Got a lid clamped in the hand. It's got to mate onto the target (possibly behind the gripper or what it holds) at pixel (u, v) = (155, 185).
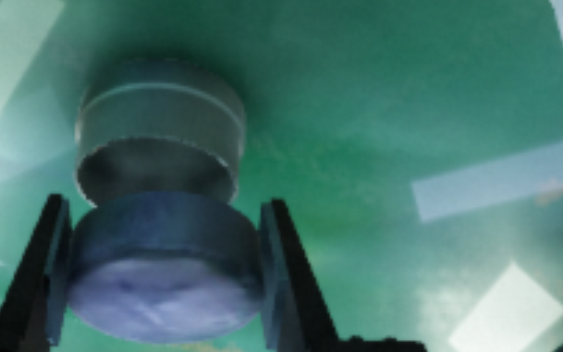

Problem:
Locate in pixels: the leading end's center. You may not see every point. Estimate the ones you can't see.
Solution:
(165, 249)

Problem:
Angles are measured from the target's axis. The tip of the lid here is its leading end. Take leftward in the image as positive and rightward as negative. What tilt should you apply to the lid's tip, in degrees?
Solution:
-3°

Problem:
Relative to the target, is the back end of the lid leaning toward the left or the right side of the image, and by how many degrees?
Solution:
Toward the right side, 3 degrees

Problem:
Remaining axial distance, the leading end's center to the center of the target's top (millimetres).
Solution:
25.4 mm

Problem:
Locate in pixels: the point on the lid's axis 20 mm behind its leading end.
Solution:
(164, 303)

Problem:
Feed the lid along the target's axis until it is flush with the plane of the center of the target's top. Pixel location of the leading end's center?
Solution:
(170, 185)

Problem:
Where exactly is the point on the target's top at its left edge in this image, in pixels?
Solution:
(72, 178)

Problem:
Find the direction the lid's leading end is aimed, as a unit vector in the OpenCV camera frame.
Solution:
[0.03, -0.81, 0.58]

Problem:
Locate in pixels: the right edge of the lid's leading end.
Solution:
(259, 253)

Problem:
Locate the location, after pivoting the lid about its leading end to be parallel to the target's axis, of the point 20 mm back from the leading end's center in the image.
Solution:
(161, 306)

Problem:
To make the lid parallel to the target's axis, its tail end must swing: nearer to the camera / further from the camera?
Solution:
Further

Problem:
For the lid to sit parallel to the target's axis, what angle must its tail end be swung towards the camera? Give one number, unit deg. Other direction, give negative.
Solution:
-5

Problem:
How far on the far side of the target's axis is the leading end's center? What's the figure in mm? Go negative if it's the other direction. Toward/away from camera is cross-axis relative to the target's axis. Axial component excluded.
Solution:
-1.0
